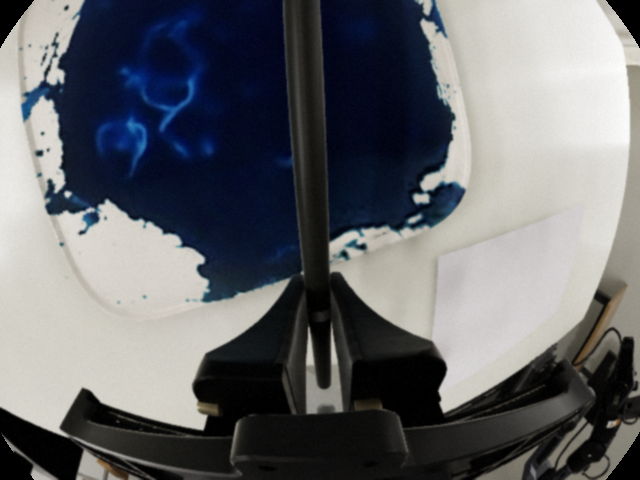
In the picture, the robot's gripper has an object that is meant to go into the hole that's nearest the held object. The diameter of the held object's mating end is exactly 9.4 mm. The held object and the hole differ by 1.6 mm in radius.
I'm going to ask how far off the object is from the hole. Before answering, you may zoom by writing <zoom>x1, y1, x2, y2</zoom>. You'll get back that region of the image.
<zoom>280, 340, 390, 450</zoom>
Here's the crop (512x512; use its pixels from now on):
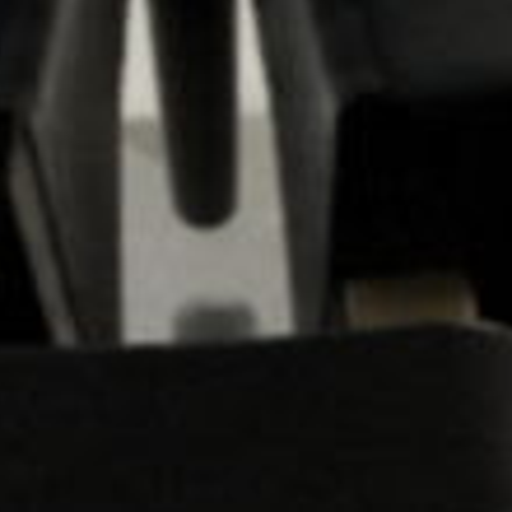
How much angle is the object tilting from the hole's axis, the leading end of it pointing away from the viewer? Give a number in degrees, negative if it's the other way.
1
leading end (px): [206, 217]
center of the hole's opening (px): [214, 327]
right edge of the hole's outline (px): [259, 325]
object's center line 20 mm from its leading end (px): [199, 119]
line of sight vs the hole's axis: 30°
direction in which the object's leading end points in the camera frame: [0.05, 0.92, 0.39]
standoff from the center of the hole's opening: 32.7 mm
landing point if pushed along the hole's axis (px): [212, 342]
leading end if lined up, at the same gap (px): [209, 201]
